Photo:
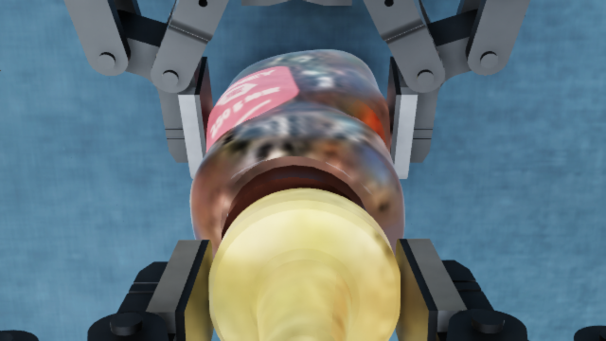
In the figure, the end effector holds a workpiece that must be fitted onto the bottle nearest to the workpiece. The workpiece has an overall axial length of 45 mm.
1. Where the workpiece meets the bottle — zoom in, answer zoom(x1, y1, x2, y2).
zoom(120, 31, 430, 341)
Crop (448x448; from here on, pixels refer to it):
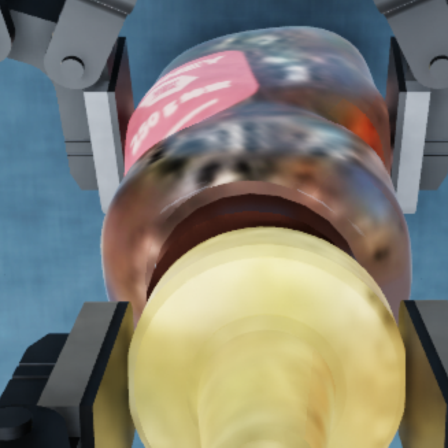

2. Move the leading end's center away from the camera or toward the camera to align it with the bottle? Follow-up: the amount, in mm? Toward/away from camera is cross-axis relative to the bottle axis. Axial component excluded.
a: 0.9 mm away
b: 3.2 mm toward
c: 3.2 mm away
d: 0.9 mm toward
b

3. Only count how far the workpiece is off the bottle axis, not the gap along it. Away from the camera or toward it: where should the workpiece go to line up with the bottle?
Toward it

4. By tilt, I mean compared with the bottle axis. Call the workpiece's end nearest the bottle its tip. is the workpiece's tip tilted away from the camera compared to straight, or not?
yes

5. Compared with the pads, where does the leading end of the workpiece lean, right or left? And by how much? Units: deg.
right, 1°

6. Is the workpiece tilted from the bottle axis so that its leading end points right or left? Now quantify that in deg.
0°

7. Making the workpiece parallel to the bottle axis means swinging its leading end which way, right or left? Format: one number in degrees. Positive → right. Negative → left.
0

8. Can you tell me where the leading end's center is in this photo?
(266, 354)

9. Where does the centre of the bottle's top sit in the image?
(255, 315)

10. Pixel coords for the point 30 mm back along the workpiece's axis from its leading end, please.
(266, 423)

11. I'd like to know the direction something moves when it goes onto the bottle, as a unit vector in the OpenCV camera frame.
[0.00, -0.33, 0.94]

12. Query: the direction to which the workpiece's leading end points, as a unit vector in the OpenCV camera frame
[0.00, -0.15, 0.99]

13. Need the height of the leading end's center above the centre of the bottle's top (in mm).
7.6 mm

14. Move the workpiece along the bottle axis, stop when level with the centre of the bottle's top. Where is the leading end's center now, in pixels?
(266, 333)
